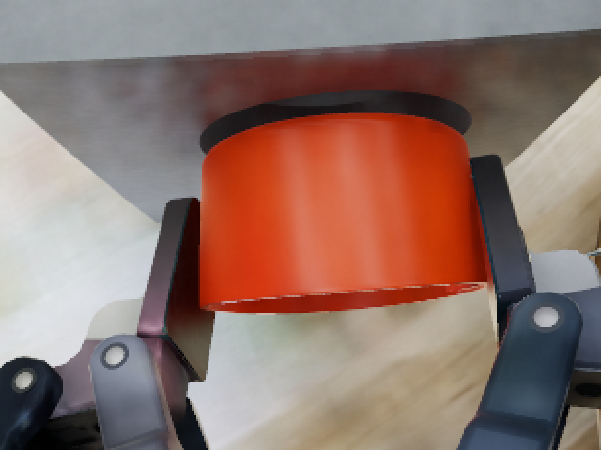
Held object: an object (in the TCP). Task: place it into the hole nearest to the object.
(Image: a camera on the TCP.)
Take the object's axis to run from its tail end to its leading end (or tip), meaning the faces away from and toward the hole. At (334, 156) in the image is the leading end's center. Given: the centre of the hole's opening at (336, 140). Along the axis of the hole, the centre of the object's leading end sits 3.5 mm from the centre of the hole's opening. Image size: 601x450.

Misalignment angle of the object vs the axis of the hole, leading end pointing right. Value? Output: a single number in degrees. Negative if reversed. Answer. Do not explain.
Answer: +0.5

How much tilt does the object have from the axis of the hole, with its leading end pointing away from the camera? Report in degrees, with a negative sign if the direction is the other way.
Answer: +1.4

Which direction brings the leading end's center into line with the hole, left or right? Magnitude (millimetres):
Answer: 0.6 mm right

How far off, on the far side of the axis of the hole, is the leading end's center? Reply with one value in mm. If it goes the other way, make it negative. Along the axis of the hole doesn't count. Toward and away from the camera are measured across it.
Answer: +0.8

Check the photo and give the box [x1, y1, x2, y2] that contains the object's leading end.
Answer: [204, 109, 464, 188]

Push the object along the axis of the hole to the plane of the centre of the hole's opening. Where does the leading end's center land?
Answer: (333, 141)
